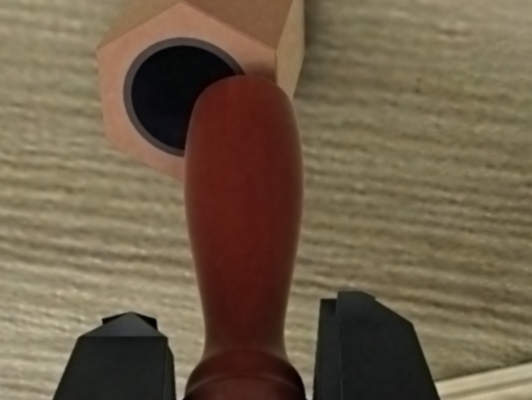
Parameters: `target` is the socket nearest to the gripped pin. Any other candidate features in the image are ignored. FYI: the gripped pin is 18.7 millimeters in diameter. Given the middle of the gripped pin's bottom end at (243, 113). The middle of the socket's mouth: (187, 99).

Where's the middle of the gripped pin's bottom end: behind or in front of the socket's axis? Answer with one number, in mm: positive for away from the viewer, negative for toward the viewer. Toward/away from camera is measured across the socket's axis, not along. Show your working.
Leading end at (243, 113), socket at (187, 99)
Gap along the axis ≈ 3.8 mm
Pushed straight in, it lands at (246, 103)
Its miss has a component of 17.9 px toward the viewer
Scale that way ≈ 5.31 px/mm
Offset = 17.9 / 5.31 = 3.4 mm
Answer: -3.4

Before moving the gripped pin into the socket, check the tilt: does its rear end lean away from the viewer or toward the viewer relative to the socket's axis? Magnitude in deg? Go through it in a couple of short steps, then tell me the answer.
Leading end at (243, 113)
50 mm back along its center line: (244, 348)
If it were straight, that would be at (186, 278)
The difference has a component of 51.5 px away from the viewer
At about 6.2 px/mm, that's 51.5 / 6.2 = 8.3 mm
Its rear end leans asin(8.3 / 50) = 10° that way, so its leading end points toward the viewer
Answer: 10 deg away

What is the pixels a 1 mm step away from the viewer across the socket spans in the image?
5.3

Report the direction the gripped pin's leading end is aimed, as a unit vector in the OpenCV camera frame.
[0.04, -0.66, 0.75]

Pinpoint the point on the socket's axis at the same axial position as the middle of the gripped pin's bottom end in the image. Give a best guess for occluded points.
(183, 108)
